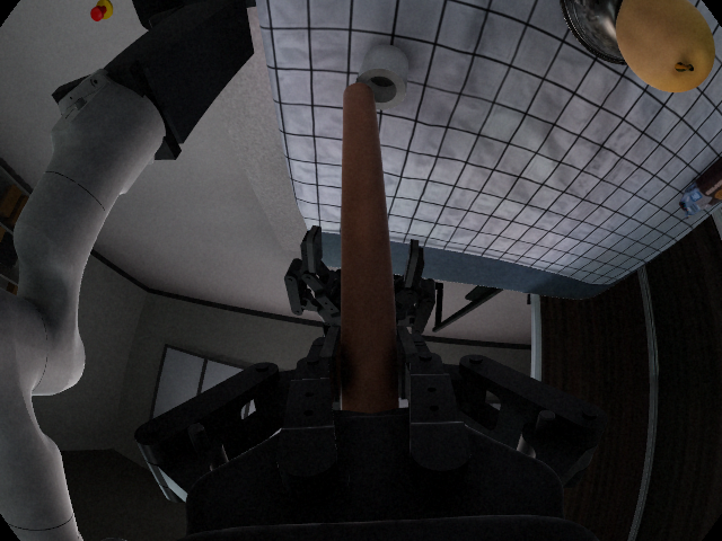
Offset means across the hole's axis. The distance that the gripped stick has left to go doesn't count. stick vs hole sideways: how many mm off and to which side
17 mm, left

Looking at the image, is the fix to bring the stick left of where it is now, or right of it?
The fix is to bring it right.

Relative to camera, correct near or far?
Near

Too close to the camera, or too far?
Too far.

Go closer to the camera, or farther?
Closer.

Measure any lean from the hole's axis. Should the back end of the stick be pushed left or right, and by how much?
Left, 9°

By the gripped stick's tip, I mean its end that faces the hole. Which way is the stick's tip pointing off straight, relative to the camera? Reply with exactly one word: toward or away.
away

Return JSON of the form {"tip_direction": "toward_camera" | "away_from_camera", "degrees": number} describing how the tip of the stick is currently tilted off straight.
{"tip_direction": "away_from_camera", "degrees": 3}
